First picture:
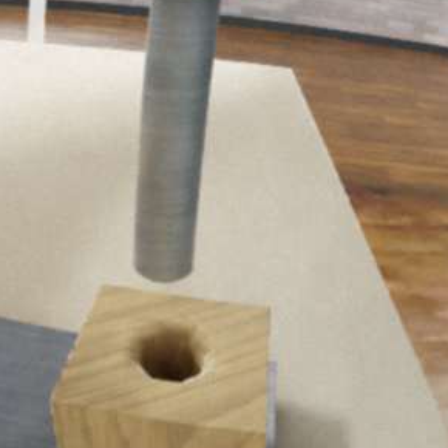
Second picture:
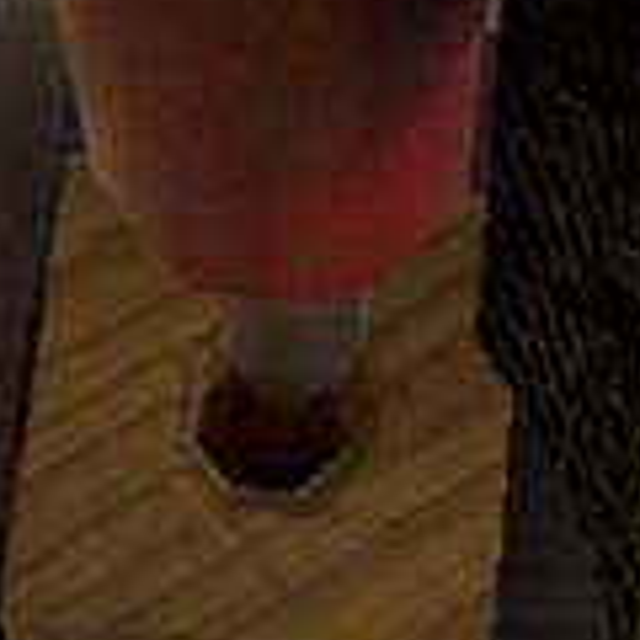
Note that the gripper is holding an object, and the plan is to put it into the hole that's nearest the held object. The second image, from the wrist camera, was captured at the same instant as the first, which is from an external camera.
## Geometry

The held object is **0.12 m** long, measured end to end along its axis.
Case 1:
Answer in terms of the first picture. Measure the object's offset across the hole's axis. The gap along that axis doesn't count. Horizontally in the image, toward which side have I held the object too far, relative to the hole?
The left.
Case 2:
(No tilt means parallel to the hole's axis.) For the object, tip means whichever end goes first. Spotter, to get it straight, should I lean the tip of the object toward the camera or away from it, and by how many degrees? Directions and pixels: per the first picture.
Away from the camera, 2.9°
